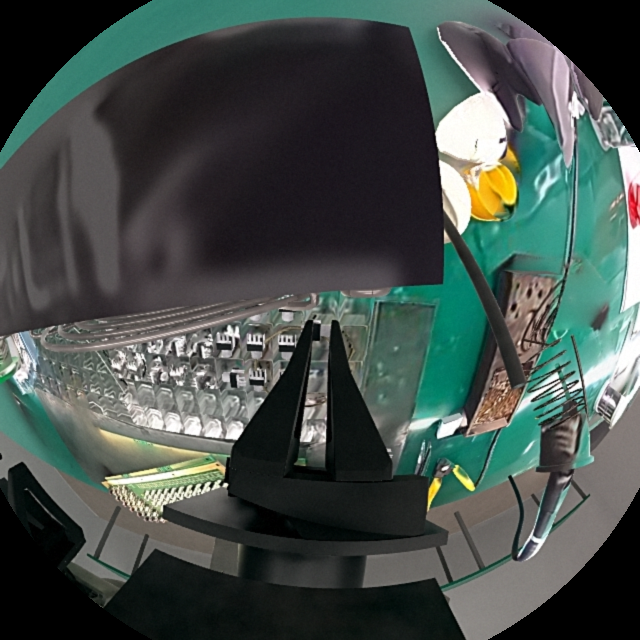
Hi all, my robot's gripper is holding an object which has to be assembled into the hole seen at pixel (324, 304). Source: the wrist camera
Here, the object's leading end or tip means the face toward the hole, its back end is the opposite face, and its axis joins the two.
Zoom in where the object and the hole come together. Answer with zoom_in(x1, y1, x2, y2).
zoom_in(260, 250, 380, 370)
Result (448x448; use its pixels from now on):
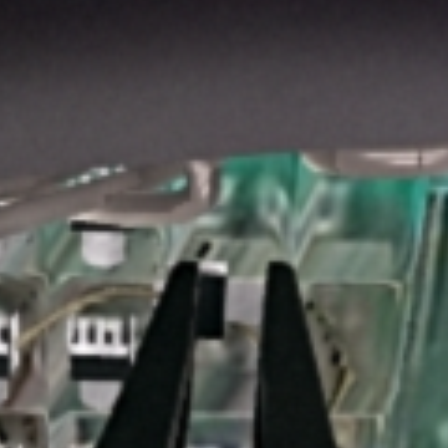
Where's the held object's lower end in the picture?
(211, 293)
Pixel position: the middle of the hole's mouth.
(239, 201)
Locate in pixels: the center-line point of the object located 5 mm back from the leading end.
(210, 300)
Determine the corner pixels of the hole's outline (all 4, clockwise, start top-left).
(184, 123), (305, 130), (291, 276), (175, 270)
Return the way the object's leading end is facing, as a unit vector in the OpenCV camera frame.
[0.02, -0.17, 0.98]
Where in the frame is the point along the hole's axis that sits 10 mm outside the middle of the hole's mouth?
(245, 220)
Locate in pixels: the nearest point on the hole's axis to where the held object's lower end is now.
(241, 208)
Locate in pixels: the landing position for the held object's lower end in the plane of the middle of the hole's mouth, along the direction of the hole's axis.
(209, 284)
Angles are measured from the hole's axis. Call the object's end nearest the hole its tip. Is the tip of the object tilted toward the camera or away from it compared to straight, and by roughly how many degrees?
Away from the camera, 10°
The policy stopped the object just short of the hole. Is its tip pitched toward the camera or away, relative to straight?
Its tip is pitched away from the camera.
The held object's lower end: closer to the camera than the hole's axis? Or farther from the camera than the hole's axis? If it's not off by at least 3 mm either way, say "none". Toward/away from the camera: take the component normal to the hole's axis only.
Farther
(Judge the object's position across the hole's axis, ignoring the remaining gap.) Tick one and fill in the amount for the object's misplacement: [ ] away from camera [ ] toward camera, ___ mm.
Away from camera, 12.2 mm
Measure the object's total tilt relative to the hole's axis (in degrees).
10
